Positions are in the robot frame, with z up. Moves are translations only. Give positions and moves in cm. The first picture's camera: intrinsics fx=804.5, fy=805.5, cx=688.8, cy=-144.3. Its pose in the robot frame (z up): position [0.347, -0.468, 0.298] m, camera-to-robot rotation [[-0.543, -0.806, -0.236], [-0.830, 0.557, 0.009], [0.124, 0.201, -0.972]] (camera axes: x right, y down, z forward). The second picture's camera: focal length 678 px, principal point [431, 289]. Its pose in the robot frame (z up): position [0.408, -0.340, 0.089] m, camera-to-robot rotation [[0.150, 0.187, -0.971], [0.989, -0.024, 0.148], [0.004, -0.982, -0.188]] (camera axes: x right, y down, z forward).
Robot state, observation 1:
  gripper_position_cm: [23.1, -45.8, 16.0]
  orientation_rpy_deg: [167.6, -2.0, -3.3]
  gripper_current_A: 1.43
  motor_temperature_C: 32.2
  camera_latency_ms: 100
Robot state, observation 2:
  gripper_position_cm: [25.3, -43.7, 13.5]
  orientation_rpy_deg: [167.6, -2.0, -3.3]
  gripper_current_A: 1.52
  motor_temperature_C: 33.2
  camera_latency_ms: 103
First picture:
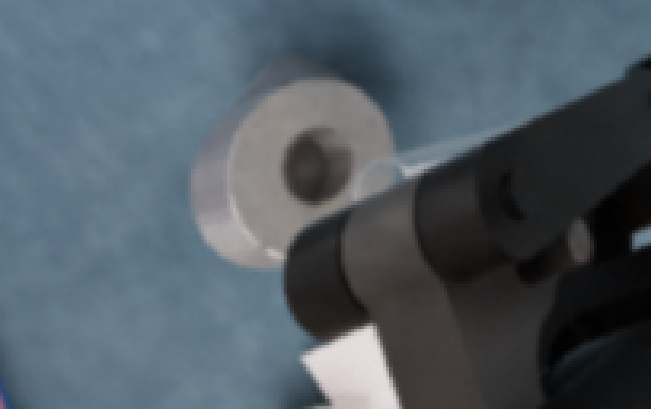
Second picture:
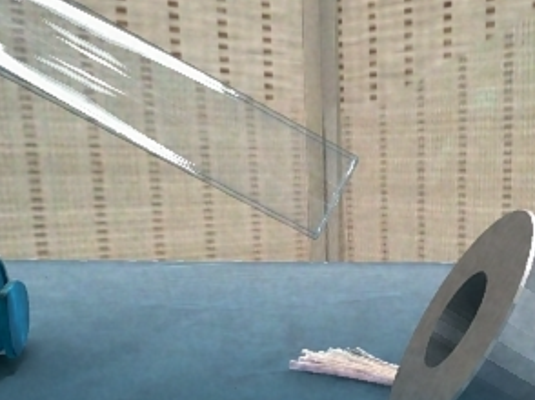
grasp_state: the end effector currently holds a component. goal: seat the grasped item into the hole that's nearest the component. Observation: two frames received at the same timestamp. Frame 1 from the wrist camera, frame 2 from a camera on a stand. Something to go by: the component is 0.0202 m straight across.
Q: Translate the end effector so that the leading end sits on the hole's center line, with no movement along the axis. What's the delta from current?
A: [1.1, -0.4, -0.7]

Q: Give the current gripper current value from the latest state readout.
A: 1.52 A
